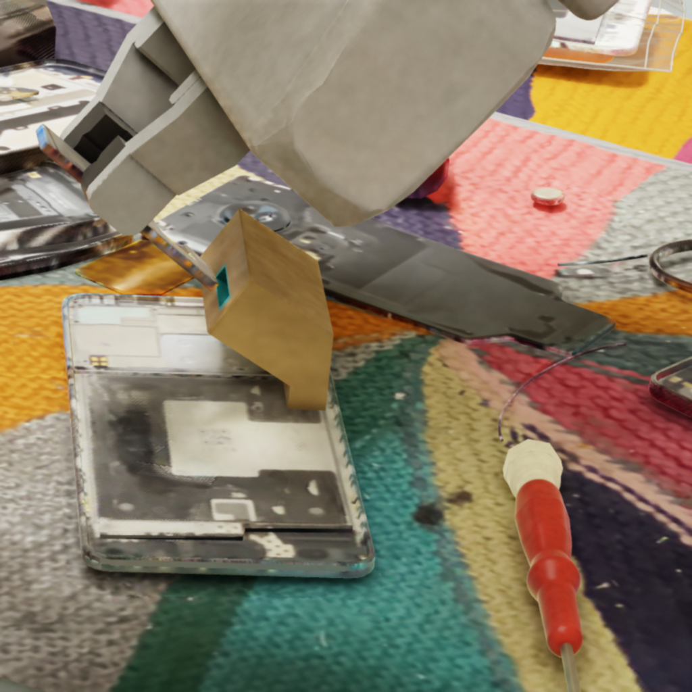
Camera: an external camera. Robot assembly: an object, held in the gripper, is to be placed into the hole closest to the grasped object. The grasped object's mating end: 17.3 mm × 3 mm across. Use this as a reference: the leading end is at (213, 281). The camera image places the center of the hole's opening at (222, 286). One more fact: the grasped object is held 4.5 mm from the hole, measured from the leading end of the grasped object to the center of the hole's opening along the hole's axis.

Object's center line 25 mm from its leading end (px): (149, 227)
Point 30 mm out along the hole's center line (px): (135, 229)
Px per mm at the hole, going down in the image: 3.6
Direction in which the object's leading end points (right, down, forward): [0.67, 0.58, 0.46]
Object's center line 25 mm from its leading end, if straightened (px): (140, 233)
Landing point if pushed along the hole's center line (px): (226, 289)

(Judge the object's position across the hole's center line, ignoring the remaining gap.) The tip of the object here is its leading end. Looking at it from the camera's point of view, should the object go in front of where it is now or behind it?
behind

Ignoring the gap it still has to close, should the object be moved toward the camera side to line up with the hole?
No

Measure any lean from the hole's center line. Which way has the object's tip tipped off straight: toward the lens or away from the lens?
Away from the lens, by 7°.

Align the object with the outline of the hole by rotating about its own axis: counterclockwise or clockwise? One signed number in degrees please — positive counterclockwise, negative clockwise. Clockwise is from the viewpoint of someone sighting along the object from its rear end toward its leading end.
-7

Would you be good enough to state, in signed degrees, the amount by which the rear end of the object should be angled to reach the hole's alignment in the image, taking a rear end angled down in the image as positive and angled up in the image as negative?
+6°

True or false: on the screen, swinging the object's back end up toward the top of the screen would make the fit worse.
True
